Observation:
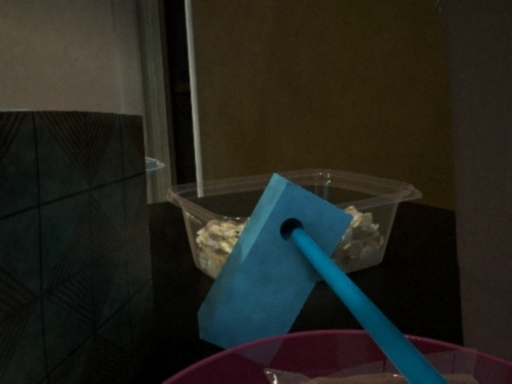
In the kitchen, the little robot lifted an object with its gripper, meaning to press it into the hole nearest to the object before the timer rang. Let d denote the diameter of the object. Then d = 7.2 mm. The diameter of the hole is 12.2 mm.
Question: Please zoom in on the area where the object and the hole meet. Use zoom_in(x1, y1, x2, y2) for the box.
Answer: zoom_in(240, 180, 340, 280)
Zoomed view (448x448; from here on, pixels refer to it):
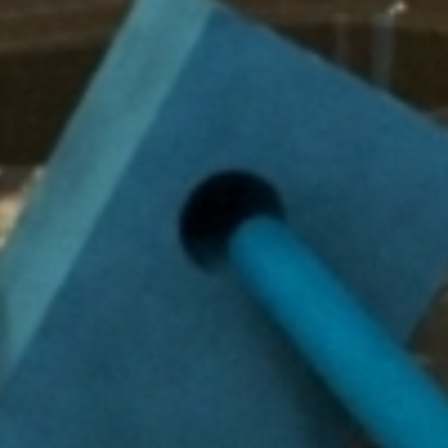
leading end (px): (257, 244)
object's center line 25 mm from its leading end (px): (328, 326)
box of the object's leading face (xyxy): [225, 213, 288, 275]
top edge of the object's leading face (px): (258, 213)
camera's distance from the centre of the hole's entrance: 20.5 cm
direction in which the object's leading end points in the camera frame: [-0.18, -0.22, 0.96]
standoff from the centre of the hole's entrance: 1.7 mm
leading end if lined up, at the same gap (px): (236, 228)
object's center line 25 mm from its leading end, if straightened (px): (330, 313)
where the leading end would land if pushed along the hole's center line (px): (252, 240)

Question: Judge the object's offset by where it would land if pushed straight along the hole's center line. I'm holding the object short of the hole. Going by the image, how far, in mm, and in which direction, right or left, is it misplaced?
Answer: 2.4 mm, right

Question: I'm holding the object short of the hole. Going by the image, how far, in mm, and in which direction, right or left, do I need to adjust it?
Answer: 2.4 mm, left

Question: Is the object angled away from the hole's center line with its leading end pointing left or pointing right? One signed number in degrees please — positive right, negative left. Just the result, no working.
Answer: 0

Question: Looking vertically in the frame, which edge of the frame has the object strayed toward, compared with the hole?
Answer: The bottom edge

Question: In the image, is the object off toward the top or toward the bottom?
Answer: Bottom

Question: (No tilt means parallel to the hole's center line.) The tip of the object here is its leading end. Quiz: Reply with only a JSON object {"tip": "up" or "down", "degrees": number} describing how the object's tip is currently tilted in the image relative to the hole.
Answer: {"tip": "up", "degrees": 3}

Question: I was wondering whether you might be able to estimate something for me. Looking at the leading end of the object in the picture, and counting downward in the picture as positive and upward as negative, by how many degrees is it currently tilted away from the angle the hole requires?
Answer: -3°
